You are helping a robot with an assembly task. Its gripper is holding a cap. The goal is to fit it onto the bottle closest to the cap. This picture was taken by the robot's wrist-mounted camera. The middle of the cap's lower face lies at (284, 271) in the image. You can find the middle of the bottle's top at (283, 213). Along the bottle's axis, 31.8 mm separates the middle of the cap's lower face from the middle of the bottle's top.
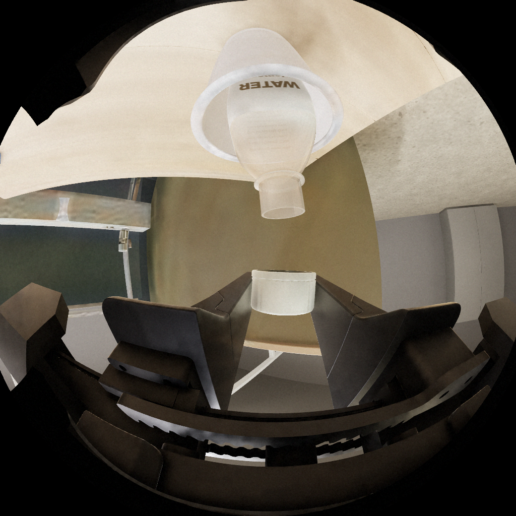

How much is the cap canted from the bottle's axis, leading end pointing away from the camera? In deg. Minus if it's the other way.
-1
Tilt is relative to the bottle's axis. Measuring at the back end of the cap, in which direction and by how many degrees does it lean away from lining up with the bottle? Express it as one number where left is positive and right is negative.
+7°
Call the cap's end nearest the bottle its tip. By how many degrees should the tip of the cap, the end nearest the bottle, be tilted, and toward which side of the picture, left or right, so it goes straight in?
7° to the left
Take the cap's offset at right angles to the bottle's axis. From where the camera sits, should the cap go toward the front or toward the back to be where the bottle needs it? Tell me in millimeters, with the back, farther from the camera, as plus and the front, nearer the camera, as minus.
+8 mm
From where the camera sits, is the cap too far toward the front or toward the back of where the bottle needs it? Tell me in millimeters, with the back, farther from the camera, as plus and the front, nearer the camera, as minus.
-8 mm
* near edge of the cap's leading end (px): (283, 272)
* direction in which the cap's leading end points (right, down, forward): [0.04, -1.00, 0.03]
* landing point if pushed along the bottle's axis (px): (278, 210)
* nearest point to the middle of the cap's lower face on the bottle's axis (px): (289, 270)
